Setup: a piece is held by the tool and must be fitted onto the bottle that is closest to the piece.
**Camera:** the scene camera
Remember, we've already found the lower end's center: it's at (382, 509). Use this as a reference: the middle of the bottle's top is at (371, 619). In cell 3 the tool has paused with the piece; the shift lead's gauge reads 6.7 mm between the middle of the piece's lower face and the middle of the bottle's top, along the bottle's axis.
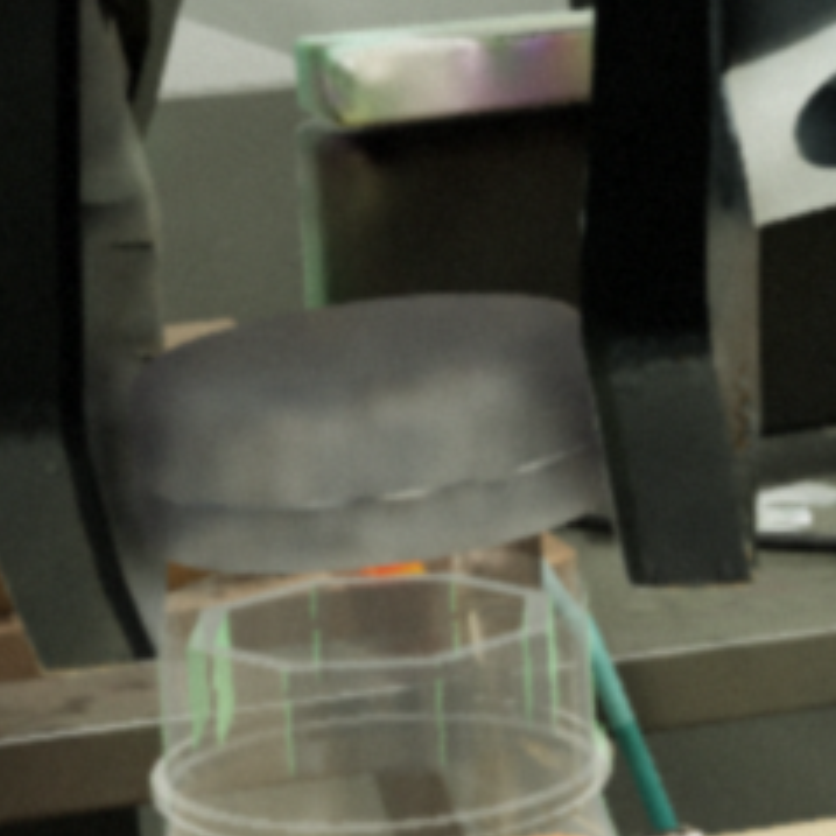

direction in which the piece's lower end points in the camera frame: [0.13, 0.99, 0.10]

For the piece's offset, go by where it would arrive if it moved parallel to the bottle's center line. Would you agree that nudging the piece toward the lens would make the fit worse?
Yes

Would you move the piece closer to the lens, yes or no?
No
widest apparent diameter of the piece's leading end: 483 px
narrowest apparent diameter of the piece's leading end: 110 px

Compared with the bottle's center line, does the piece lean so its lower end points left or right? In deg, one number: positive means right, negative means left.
4

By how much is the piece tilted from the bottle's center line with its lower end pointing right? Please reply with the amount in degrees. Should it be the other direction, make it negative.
4
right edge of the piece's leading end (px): (622, 477)
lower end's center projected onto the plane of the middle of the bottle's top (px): (390, 628)

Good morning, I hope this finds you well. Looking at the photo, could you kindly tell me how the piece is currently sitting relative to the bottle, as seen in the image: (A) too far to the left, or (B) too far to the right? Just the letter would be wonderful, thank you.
B

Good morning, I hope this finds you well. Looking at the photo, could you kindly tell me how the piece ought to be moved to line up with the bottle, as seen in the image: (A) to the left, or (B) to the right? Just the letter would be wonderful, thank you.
A
